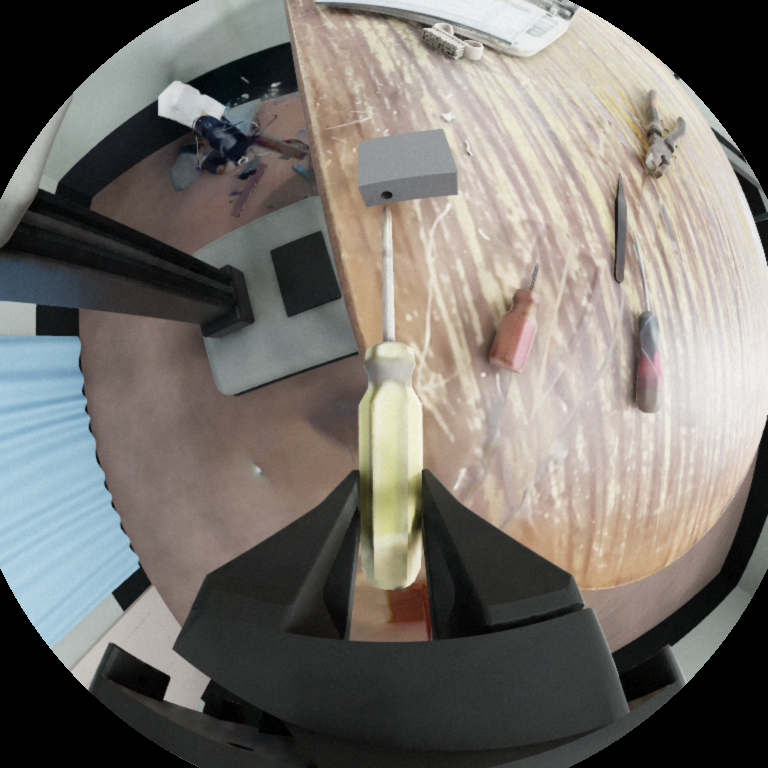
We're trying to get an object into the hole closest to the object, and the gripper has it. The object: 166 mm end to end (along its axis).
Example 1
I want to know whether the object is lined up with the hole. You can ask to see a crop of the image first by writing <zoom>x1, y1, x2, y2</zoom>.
<zoom>340, 150, 440, 250</zoom>
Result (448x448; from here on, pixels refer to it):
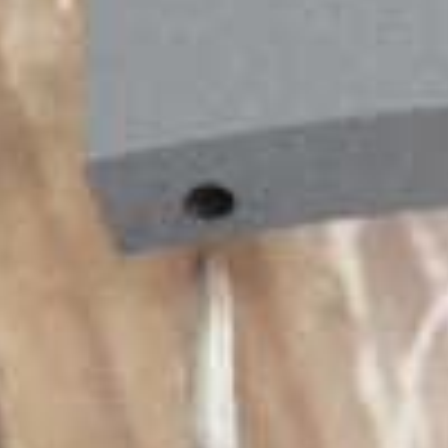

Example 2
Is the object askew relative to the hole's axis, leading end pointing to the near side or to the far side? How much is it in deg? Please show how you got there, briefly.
Leading end at (206, 253)
20 mm back along its center line: (208, 399)
If it were straight, that would be at (213, 390)
The difference has a component of 8.8 px to the far side
At about 6.22 px/mm, that's 8.8 / 6.22 = 1.4 mm
Its rear end leans asin(1.4 / 20) = 4° that way, so its leading end points to the near side
So: near side, 4°

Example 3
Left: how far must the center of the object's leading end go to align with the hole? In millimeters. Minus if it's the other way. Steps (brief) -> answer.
Leading end at (206, 253), hole at (209, 203)
Gap along the axis ≈ 6.6 mm
Pushed straight in, it lands at (203, 214)
Its miss has a component of 6.2 px left
Scale that way ≈ 9.26 px/mm
Offset = 6.2 / 9.26 = 0.7 mm
So: -0.7

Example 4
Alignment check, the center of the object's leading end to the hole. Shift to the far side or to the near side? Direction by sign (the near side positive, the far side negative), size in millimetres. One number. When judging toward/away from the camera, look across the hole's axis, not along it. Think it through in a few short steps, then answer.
Leading end at (206, 253), hole at (209, 203)
Gap along the axis ≈ 6.6 mm
Pushed straight in, it lands at (203, 214)
Its miss has a component of 10.5 px to the far side
Scale that way ≈ 6.4 px/mm
Offset = 10.5 / 6.4 = 1.6 mm
So: 1.6

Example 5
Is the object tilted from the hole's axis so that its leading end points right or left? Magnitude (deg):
right, 2°

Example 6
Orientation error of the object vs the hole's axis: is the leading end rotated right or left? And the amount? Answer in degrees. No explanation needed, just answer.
right, 2°
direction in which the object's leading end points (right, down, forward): [-0.01, -0.99, 0.12]
